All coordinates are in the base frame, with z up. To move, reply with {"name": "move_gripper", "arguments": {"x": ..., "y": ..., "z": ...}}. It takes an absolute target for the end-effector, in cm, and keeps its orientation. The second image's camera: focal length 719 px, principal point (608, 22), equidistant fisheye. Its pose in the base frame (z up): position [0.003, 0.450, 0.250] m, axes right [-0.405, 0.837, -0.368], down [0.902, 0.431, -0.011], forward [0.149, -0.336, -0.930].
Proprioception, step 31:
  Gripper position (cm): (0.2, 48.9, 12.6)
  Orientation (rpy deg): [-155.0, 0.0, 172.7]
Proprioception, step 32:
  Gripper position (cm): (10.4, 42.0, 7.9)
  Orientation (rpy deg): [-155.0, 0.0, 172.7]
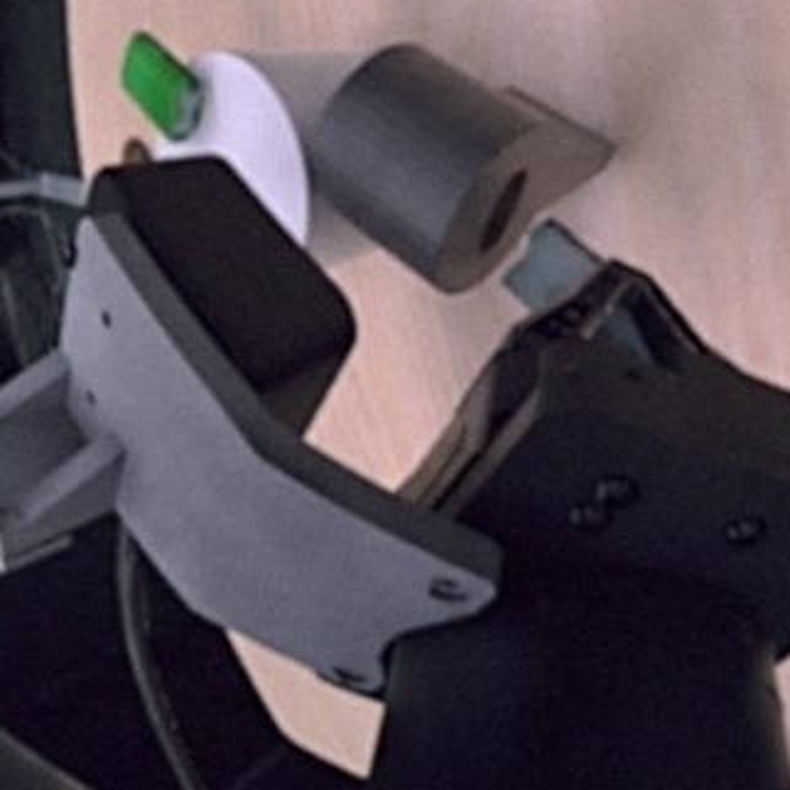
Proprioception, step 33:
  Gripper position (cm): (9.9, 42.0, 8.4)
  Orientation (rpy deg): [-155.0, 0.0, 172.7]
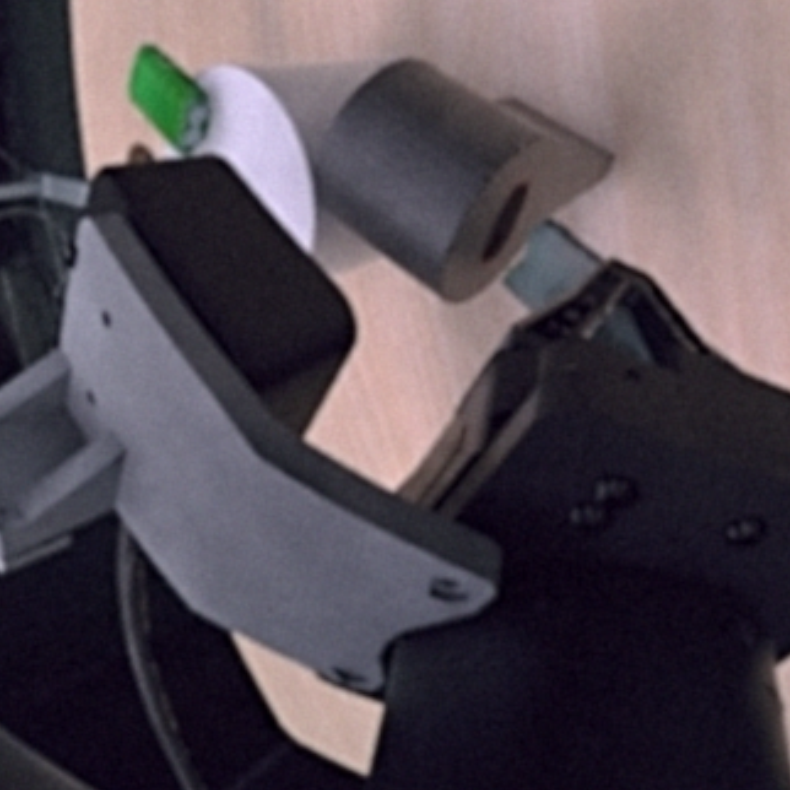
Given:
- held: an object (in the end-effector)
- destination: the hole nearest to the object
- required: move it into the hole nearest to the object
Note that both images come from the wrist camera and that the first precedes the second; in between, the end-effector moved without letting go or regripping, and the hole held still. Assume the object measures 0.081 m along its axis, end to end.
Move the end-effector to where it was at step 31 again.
{"name": "move_gripper", "arguments": {"x": 0.2, "y": 48.9, "z": 12.6}}
